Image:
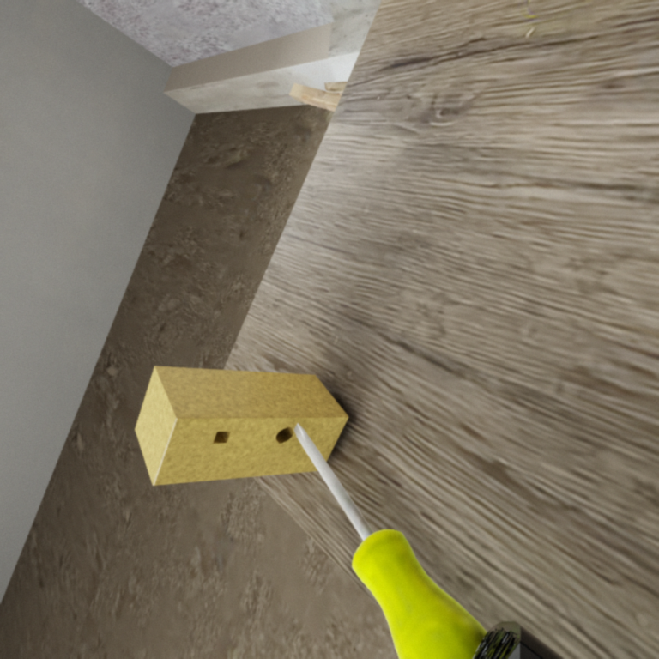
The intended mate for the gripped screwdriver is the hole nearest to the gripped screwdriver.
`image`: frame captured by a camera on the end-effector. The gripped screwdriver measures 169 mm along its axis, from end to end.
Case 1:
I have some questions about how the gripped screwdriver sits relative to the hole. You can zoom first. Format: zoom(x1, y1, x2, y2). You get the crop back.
zoom(250, 380, 350, 480)
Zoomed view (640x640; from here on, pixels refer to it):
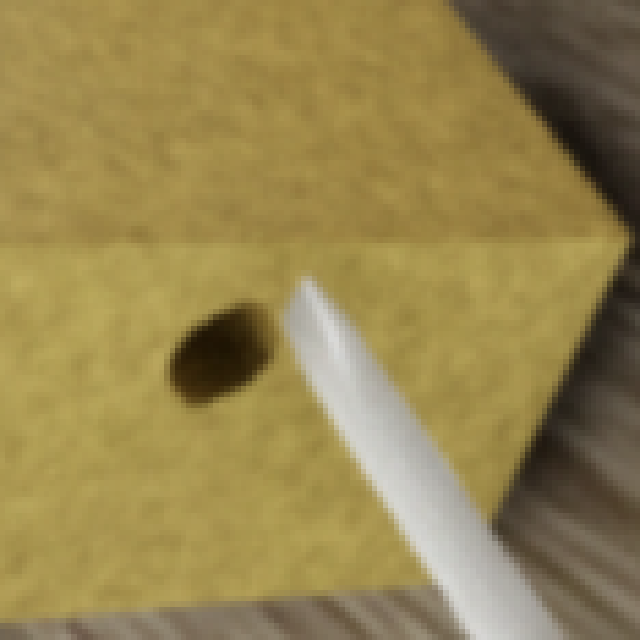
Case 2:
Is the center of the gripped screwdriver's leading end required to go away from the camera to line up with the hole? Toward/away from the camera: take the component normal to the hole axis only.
Yes
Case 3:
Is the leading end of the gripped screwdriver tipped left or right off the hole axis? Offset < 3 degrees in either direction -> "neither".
neither
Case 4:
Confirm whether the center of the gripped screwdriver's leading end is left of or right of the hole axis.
Right
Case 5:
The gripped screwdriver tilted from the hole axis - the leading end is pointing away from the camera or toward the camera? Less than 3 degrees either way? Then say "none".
Away
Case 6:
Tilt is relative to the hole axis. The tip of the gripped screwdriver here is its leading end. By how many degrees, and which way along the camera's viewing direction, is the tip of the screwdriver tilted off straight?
6° away from the camera
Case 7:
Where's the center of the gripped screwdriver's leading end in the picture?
(296, 300)
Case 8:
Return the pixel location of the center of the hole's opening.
(223, 354)
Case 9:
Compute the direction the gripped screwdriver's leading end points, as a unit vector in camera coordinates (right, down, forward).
[-0.45, -0.45, 0.77]
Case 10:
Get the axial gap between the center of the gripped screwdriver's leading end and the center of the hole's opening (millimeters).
4
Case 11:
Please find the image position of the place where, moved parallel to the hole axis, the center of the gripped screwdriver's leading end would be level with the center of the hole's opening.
(274, 267)
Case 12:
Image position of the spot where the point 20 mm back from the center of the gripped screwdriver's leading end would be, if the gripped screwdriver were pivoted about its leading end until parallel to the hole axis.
(417, 482)
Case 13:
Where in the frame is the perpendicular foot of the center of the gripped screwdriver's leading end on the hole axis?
(244, 388)
